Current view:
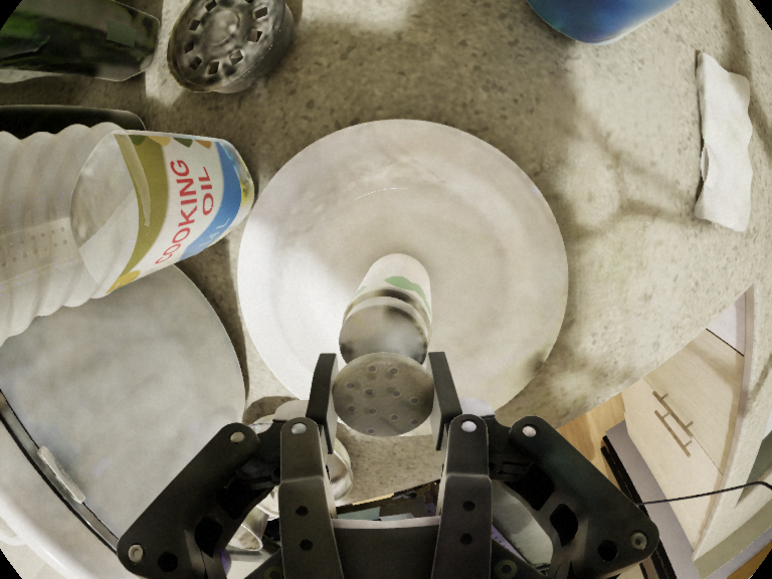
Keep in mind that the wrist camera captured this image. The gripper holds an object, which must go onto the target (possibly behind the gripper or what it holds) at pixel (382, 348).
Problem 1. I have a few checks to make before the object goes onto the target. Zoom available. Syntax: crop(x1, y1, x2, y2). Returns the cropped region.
crop(290, 240, 500, 450)
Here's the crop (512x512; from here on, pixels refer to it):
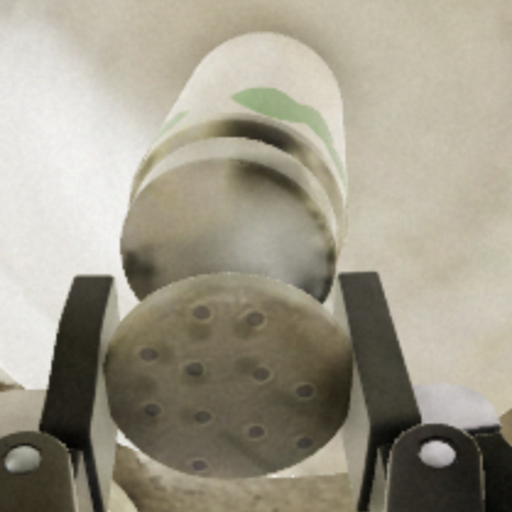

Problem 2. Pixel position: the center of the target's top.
(225, 262)

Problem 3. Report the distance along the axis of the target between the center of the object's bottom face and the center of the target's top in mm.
28 mm

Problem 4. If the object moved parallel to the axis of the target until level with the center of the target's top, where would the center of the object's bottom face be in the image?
(246, 285)

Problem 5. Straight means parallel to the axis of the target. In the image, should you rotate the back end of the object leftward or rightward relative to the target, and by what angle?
Leftward, 7°

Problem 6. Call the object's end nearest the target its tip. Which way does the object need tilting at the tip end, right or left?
Right

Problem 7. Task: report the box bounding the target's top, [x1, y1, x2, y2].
[118, 160, 336, 351]

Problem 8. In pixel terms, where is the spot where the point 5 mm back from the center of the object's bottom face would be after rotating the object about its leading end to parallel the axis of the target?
(225, 394)

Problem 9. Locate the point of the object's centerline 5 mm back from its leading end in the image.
(229, 395)

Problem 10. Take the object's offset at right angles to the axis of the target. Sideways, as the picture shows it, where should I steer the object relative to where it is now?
Further left

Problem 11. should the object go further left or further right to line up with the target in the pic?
further left

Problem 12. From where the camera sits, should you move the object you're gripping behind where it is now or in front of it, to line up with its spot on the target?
In front

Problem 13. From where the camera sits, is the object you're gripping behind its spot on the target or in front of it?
Behind

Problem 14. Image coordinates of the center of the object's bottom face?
(229, 375)

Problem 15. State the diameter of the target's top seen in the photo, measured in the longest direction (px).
219 px

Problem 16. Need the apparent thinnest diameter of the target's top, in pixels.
188 px
